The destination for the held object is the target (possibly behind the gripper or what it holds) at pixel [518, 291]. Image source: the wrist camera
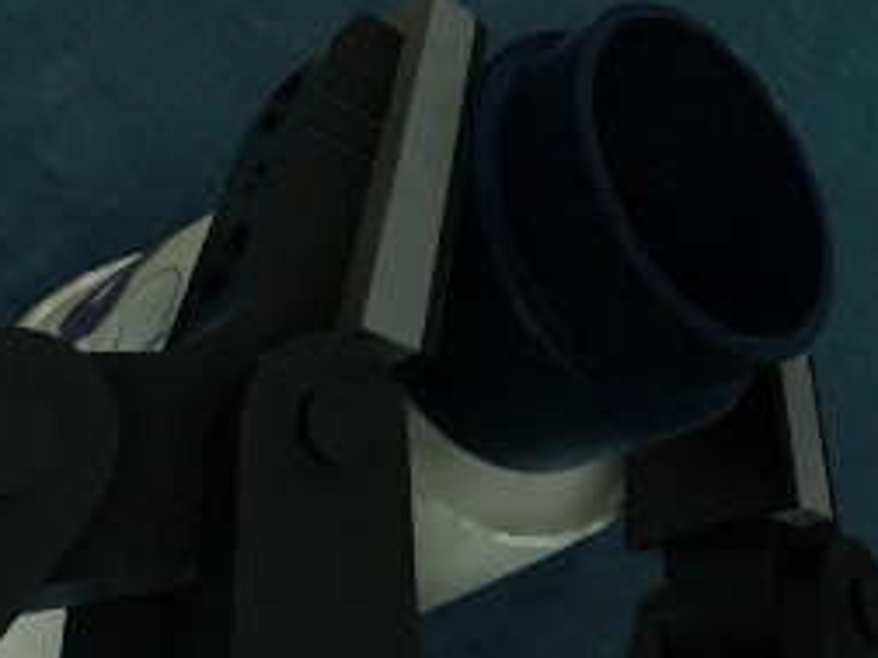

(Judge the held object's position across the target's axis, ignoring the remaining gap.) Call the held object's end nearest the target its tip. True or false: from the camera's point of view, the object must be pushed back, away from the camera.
True
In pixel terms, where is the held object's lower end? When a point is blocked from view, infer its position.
(507, 274)
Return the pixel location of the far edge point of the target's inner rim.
(634, 227)
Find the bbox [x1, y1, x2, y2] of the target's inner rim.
[327, 96, 667, 536]
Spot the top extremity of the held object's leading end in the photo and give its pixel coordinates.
(431, 110)
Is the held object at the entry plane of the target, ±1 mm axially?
no
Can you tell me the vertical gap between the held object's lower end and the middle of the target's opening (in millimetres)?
5.1 mm
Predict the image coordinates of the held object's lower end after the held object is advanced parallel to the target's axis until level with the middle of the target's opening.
(479, 289)
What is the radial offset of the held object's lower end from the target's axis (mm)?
5.9 mm
